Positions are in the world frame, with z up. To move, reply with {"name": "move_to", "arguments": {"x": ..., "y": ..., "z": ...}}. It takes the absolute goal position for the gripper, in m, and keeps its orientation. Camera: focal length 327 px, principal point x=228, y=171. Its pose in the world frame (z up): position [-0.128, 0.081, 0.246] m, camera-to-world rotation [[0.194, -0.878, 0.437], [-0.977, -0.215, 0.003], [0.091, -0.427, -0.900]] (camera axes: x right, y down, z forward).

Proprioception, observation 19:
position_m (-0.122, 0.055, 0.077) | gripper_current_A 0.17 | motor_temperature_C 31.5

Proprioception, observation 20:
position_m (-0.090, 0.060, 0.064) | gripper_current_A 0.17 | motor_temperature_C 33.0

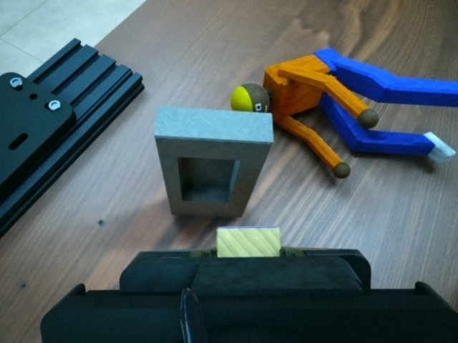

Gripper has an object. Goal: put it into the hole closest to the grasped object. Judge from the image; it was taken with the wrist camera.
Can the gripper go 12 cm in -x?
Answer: {"name": "move_to", "arguments": {"x": -0.210, "y": 0.060, "z": 0.064}}
